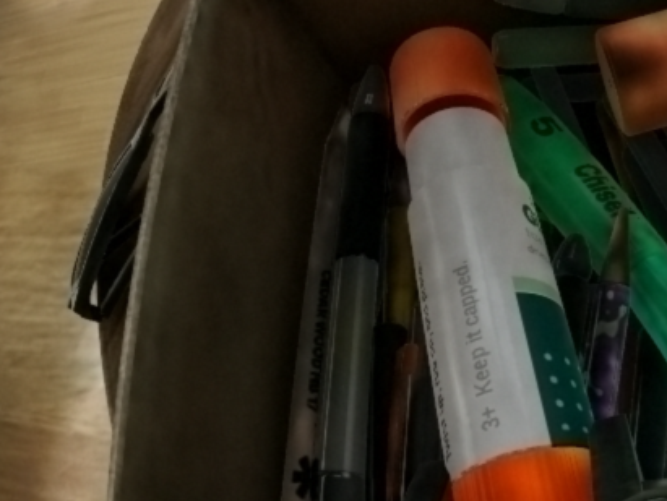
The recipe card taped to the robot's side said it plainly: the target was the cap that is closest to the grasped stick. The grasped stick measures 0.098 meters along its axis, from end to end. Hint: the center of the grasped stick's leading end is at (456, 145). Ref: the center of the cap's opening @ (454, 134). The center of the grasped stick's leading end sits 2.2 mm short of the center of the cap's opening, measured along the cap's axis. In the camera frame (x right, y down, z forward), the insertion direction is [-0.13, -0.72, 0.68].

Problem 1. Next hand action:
Shift the grasped stick 2 mm toward the viewer. Then push it straight in.
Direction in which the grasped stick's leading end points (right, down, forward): [-0.15, -0.72, 0.68]
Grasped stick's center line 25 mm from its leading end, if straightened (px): (472, 230)
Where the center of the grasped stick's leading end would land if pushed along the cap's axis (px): (454, 139)
